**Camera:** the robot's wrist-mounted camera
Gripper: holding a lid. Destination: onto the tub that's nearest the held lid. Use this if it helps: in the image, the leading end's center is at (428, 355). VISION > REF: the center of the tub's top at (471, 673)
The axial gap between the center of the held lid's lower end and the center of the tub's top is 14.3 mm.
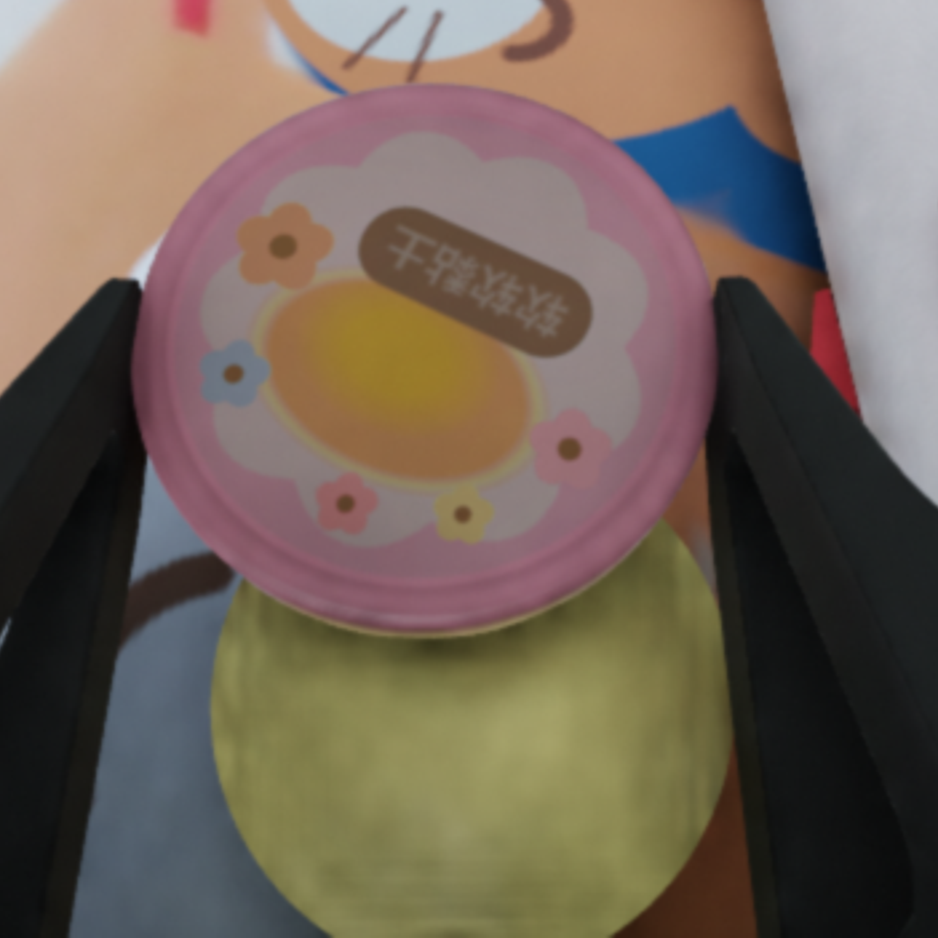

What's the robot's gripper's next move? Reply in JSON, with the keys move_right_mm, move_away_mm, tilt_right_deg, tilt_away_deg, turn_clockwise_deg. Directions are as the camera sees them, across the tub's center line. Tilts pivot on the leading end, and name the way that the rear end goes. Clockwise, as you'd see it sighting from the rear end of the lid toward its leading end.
{"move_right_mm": 1.5, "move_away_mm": -28.3, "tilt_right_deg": 0, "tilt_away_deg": 7, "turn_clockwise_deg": 0}
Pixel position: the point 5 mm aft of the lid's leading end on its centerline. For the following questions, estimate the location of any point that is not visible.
(426, 335)
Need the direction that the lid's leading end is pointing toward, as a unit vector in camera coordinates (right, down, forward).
[0.01, 0.51, 0.86]
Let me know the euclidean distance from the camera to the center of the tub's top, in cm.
14.1 cm
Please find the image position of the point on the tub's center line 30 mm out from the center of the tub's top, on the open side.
(463, 560)
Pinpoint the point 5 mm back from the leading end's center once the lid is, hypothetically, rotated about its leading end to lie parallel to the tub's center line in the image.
(425, 330)
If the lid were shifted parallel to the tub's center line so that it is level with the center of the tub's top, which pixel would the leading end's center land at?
(434, 418)
